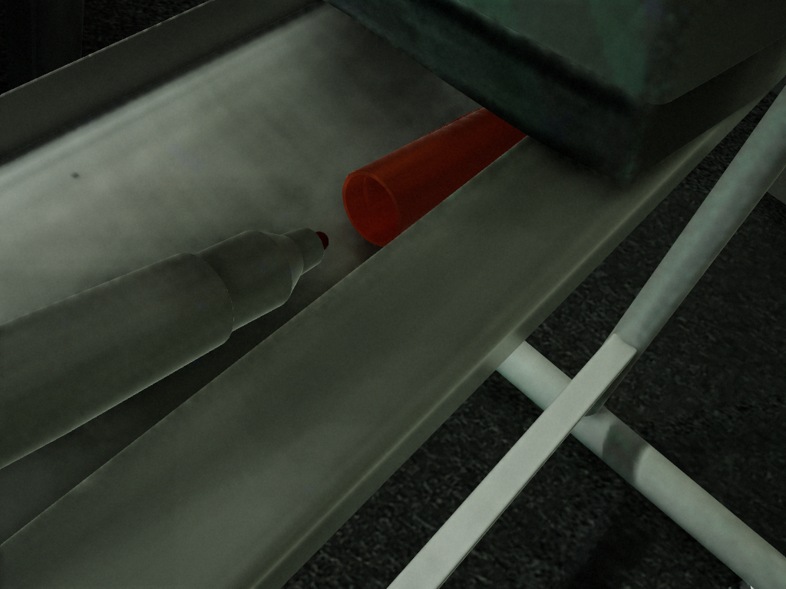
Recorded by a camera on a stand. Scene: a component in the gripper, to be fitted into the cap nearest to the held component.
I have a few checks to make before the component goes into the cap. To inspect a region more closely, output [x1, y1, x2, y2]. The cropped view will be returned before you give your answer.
[120, 40, 420, 340]
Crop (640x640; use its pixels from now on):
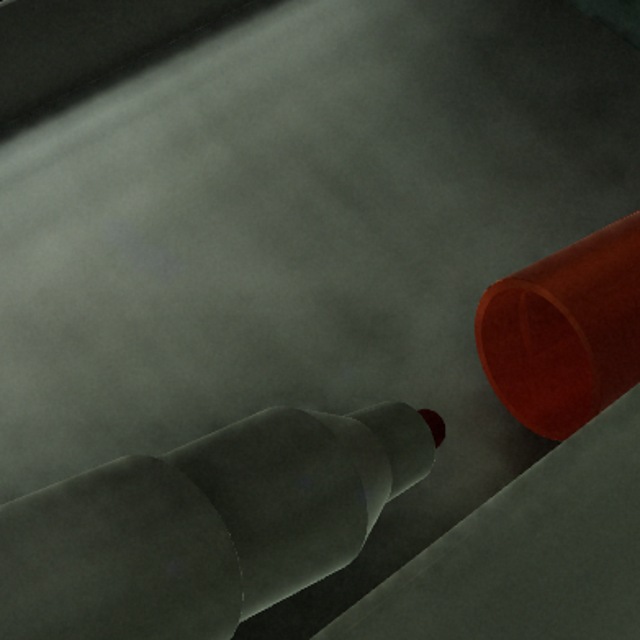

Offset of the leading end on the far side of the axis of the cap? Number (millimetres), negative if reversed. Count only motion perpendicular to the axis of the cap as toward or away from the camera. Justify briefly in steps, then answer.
Leading end at (437, 424), cap at (536, 360)
Gap along the axis ≈ 16.5 mm
Pushed straight in, it lands at (571, 350)
Its miss has a component of 36.2 px towards the camera
Scale that way ≈ 6.94 px/mm
Offset = 36.2 / 6.94 = 5.2 mm
Answer: -5.2

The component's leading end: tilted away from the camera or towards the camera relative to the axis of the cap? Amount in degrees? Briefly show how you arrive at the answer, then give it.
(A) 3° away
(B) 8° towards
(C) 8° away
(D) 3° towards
If it were straight, the component would be seen about 55° from end-on
It's seen about 47° from end-on
Its rear end leans 55 - 47 = 8° towards the camera, so its leading end points away from the camera
Answer: C

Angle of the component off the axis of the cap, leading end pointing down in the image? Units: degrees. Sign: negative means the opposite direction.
2

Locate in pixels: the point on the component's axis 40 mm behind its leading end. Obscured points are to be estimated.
(63, 604)

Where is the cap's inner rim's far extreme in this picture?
(495, 383)

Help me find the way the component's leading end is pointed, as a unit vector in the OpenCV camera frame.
[0.61, -0.36, 0.70]

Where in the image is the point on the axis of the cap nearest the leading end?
(403, 433)
